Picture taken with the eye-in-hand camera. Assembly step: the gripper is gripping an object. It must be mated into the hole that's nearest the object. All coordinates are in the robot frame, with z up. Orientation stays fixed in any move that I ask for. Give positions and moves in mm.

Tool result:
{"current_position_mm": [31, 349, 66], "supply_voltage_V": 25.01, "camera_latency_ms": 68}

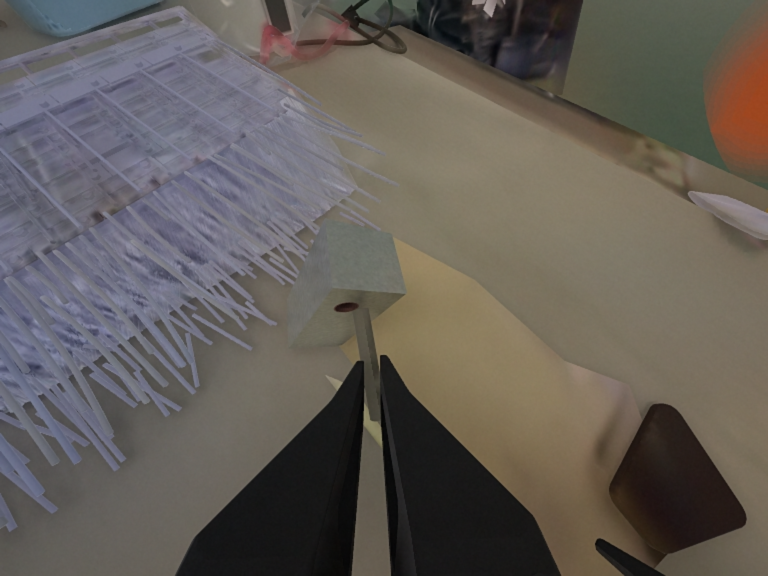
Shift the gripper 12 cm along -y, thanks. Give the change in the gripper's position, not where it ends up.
[0, -120, 0]
